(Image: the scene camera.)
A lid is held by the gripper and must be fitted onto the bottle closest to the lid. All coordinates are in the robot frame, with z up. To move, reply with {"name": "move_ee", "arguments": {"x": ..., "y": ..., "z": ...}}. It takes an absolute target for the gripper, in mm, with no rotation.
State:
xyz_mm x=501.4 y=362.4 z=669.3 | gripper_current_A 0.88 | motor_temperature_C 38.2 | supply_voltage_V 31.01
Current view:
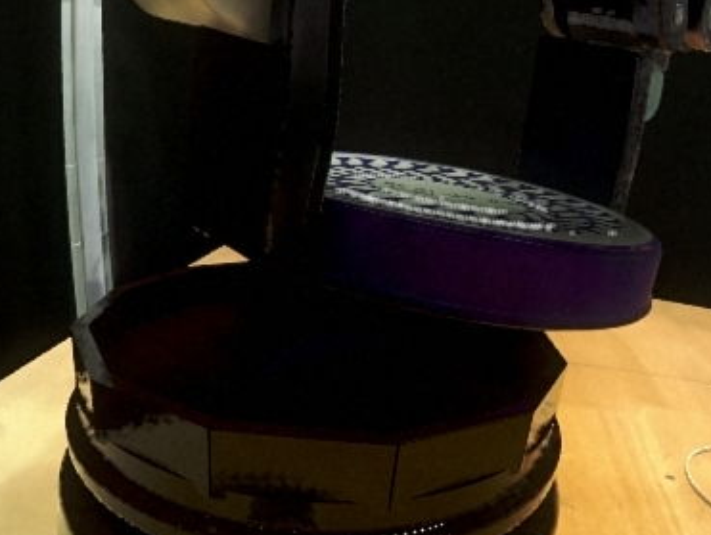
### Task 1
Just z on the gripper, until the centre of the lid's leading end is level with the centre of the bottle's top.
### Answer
{"name": "move_ee", "arguments": {"x": 501.4, "y": 362.4, "z": 664.2}}
